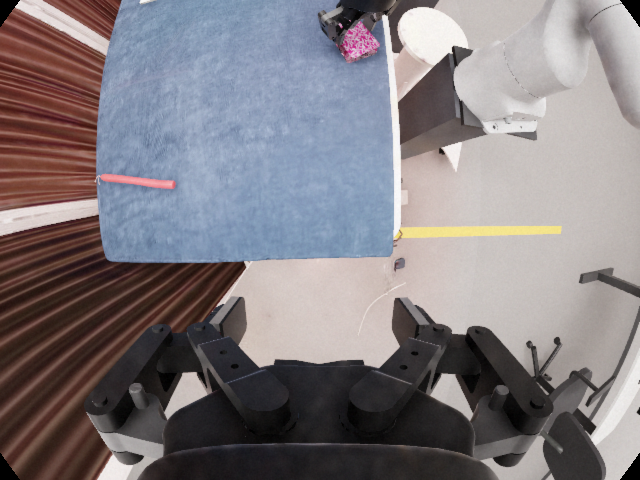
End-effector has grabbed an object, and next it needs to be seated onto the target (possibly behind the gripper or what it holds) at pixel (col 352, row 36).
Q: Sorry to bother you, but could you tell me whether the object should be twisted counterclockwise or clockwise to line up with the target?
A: Clockwise
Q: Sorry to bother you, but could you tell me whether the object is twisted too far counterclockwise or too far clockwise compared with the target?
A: Counterclockwise
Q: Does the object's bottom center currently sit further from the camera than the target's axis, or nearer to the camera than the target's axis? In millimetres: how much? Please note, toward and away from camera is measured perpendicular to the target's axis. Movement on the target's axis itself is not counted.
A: Can't tell exactly from this view: probably between 7.0 mm nearer and 4.0 mm further. A closer look or another angle would help.
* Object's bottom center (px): [352, 34]
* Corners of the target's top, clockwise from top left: [326, 23], [355, 14], [378, 50], [348, 59]
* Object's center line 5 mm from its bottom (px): [352, 33]
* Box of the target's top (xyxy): [326, 14, 378, 59]
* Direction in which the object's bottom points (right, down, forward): [-0.02, -0.19, 0.98]
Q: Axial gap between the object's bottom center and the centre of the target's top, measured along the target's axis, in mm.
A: Can't tell exactly from this far: probably 0 to 52 mm. A closer look would help.
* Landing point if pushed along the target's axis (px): [352, 36]
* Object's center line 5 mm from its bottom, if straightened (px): [352, 33]
